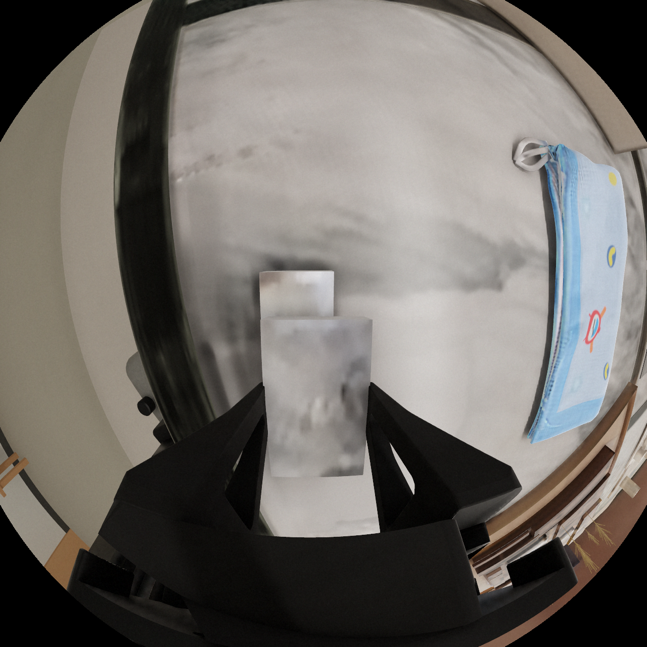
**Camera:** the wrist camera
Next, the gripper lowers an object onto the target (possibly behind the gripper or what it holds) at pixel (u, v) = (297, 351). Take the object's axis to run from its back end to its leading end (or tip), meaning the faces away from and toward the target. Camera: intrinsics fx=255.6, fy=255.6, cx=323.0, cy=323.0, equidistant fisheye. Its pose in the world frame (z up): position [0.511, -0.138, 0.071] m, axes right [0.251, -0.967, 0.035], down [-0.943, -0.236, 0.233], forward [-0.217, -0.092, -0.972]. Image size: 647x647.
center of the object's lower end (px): (316, 394)
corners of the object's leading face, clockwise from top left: (267, 316), (364, 316), (357, 456), (275, 457)
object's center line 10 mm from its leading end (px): (316, 402)
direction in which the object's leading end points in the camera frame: [-0.04, -0.11, 0.99]
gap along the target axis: 0.77 cm
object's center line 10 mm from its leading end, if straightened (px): (316, 405)
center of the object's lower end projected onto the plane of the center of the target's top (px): (316, 387)
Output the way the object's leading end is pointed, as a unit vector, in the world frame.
[-0.13, -0.03, -0.99]
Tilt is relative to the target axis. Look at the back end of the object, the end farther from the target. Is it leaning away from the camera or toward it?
Toward it
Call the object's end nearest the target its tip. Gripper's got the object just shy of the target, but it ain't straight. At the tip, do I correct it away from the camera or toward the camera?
Toward
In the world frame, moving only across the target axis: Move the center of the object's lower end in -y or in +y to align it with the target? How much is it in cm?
1.37 cm +y
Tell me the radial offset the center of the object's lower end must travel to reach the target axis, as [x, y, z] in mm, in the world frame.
[17.0, 13.7, 0.0]
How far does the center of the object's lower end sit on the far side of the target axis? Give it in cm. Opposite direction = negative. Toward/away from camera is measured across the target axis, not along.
1.91
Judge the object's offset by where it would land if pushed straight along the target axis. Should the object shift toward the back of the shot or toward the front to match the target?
Toward the front
